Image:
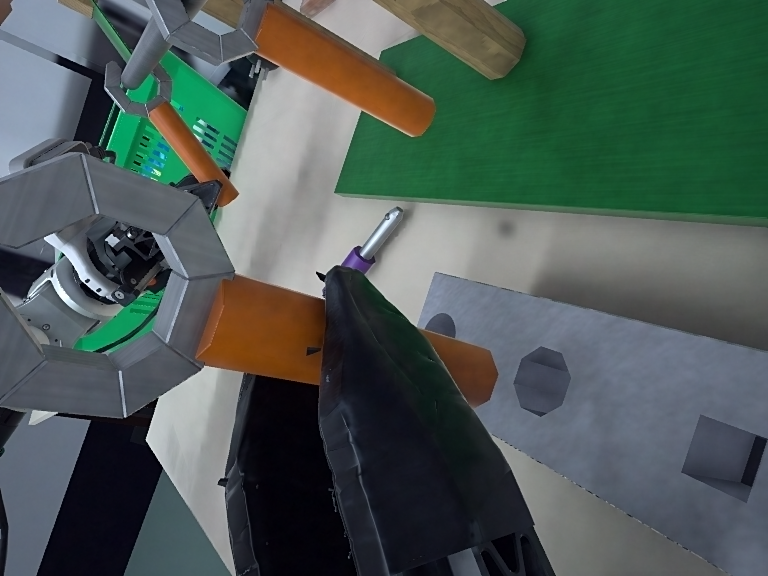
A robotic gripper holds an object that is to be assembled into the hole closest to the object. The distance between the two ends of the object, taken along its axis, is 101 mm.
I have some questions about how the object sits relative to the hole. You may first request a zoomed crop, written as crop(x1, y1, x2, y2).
crop(390, 280, 640, 530)
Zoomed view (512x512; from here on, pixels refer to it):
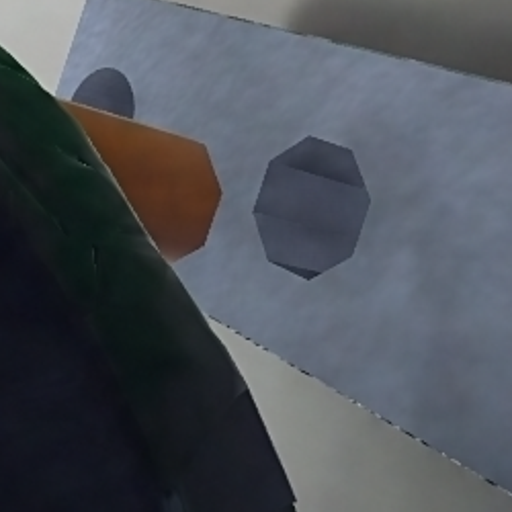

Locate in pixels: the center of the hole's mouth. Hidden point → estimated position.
x=308, y=206

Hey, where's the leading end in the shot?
x=166, y=197

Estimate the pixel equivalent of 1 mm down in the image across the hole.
7.6

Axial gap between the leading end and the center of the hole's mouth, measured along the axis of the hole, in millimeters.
26.8 mm

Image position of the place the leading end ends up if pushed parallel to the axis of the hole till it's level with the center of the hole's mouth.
x=314, y=235

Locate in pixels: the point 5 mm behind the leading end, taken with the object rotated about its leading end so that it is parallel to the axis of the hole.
x=135, y=190

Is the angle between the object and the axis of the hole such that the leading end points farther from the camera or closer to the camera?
Farther

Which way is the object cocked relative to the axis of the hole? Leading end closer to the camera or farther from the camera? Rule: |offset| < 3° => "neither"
Farther

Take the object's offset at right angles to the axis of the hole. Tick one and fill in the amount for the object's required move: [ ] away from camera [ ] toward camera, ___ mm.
Away from camera, 2.0 mm

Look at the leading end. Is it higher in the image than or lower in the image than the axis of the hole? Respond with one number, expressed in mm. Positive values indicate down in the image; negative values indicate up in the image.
3.4

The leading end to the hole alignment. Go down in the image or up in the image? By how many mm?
3.4 mm up
